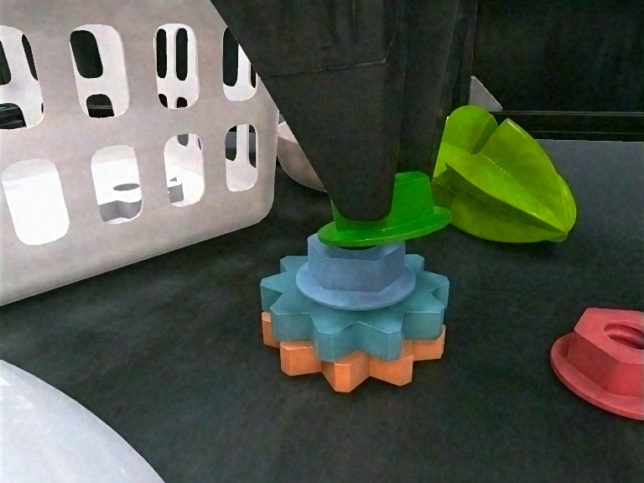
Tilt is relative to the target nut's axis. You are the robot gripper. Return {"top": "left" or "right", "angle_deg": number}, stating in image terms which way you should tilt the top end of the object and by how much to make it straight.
{"top": "right", "angle_deg": 10.1}
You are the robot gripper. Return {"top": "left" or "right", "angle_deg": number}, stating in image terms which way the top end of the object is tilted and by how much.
{"top": "left", "angle_deg": 10.1}
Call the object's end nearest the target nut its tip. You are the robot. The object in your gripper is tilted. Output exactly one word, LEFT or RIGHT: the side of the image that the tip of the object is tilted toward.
RIGHT
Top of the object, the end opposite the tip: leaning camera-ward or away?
Away
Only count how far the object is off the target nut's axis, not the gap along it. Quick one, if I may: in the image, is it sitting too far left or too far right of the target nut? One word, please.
right
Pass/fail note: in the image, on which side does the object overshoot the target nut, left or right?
Right
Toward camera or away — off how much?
6 mm toward the camera.
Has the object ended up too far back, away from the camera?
No
